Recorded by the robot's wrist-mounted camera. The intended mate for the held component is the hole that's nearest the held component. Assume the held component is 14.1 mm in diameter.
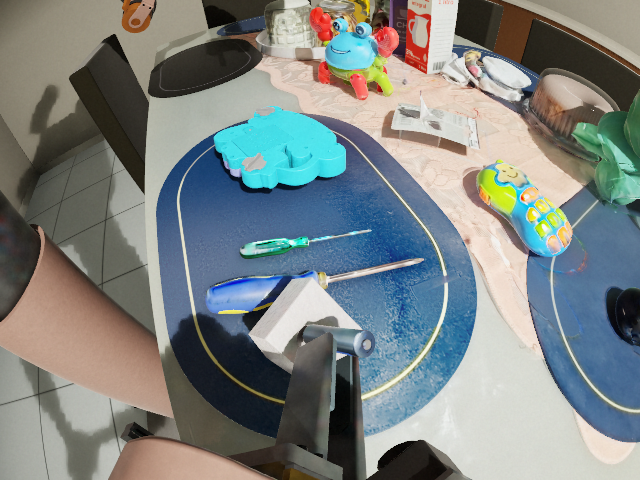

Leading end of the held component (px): (312, 335)
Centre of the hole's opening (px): (309, 338)
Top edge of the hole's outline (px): (311, 325)
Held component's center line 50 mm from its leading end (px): (367, 344)
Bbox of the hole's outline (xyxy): [297, 324, 320, 351]
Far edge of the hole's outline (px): (320, 340)
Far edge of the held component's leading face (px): (321, 337)
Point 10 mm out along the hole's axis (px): (317, 340)
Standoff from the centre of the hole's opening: 3 mm
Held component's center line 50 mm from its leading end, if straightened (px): (366, 344)
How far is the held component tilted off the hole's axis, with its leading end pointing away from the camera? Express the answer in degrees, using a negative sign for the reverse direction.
0
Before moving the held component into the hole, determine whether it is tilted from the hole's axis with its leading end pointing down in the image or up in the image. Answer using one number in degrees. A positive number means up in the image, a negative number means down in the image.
0
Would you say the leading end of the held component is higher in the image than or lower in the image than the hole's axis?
Higher
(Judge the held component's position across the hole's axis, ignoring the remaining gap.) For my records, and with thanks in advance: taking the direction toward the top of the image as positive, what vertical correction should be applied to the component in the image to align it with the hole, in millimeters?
-2 mm
